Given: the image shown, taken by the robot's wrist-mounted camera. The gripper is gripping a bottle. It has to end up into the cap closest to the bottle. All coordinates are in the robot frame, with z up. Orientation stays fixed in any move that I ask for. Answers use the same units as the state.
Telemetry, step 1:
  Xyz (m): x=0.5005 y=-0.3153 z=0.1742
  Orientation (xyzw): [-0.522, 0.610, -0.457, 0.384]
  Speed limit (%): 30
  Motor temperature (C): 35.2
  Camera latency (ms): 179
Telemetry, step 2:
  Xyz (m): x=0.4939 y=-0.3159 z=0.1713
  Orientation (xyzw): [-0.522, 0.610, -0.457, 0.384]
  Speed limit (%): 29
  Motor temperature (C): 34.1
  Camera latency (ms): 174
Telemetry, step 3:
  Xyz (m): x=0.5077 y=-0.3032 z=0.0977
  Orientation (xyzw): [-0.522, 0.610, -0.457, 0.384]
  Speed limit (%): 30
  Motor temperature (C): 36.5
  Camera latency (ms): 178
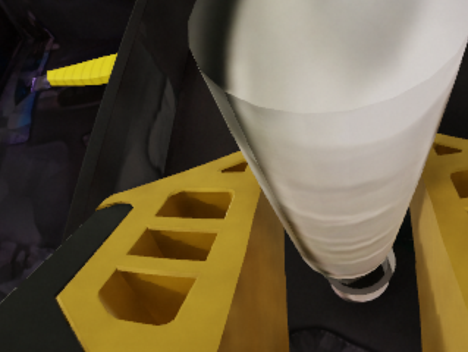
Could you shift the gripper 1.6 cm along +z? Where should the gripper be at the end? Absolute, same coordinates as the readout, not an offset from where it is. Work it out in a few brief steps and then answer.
Now at x=0.5077 y=-0.3032 z=0.0977
Move by x=0.0000 y=0.0000 z=0.0160
x: 0.5077 + 0.0000 = 0.5077
y: -0.3032 + 0.0000 = -0.3032
z: 0.0977 + 0.0160 = 0.1137
Answer: x=0.5077 y=-0.3032 z=0.1137
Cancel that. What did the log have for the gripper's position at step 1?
x=0.5005 y=-0.3153 z=0.1742
